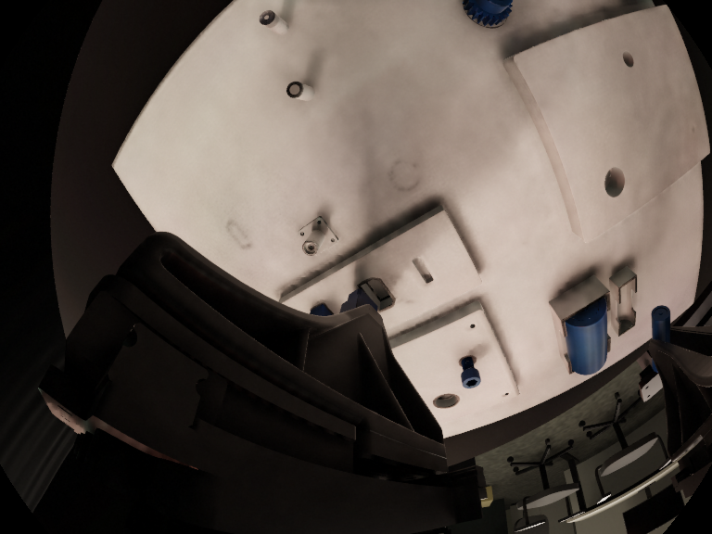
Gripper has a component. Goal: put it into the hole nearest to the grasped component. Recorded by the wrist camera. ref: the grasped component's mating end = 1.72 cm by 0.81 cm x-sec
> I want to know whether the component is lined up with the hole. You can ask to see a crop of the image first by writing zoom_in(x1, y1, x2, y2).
zoom_in(320, 260, 420, 360)
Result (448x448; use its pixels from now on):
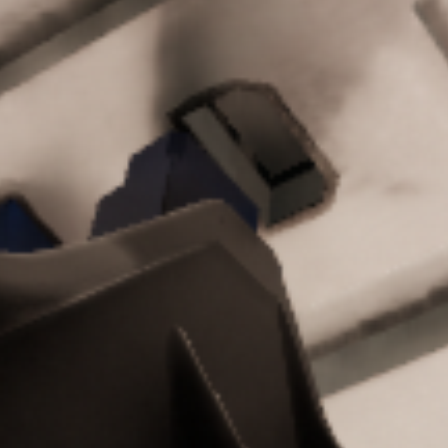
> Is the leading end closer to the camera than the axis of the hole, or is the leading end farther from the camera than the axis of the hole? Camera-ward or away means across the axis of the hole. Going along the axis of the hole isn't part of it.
farther
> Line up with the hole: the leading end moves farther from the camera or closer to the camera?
closer
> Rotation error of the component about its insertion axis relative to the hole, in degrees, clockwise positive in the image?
-5
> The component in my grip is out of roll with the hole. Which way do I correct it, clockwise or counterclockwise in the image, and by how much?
Clockwise, by 5°.
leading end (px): [198, 187]
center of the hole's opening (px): [260, 156]
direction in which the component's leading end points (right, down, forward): [0.11, -0.48, 0.87]
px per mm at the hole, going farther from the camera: 6.6
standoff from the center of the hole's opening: 4.0 mm
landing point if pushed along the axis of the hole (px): [201, 169]
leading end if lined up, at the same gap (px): [259, 174]
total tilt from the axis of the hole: 1 deg
